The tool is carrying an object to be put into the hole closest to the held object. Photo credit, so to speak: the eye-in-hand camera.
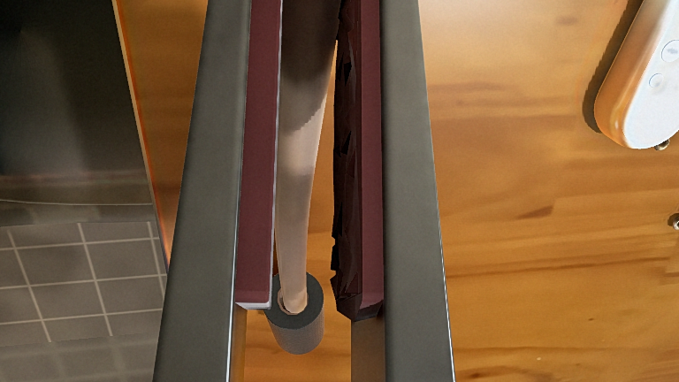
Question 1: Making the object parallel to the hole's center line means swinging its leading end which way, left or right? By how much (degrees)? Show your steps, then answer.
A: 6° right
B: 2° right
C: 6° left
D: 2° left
Leading end at (295, 301)
50 mm back along its center line: (292, 256)
If it were straight, that would be at (285, 252)
The difference has a component of 5.9 px right
At about 3.51 px/mm, that's 5.9 / 3.51 = 1.7 mm
Its tail end leans asin(1.7 / 50) = 2° that way, so its leading end points left
Final answer: B

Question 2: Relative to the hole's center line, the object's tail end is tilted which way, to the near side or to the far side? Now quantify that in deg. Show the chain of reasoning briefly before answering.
Leading end at (295, 301)
50 mm back along its center line: (292, 256)
If it were straight, that would be at (285, 252)
The difference has a component of 5.2 px to the near side
At about 3.26 px/mm, that's 5.2 / 3.26 = 1.6 mm
Its tail end leans asin(1.6 / 50) = 2° that way, so its leading end points to the far side
Final answer: 2° to the near side

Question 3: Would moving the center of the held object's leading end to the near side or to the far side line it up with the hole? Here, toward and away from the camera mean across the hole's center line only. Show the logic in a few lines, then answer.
Leading end at (295, 301), hole at (292, 298)
Gap along the axis ≈ 24.7 mm
Pushed straight in, it lands at (298, 318)
Its miss has a component of 21.0 px to the near side
Scale that way ≈ 2.35 px/mm
Offset = 21.0 / 2.35 = 8.9 mm
Final answer: far side

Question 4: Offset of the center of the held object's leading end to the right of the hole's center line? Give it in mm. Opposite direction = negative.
0.7

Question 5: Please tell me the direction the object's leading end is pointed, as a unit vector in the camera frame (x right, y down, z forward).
[-0.06, 0.45, 0.89]

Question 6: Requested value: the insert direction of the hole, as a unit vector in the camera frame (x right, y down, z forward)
[-0.02, 0.47, 0.88]

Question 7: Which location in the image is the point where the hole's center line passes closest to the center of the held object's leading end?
(288, 279)
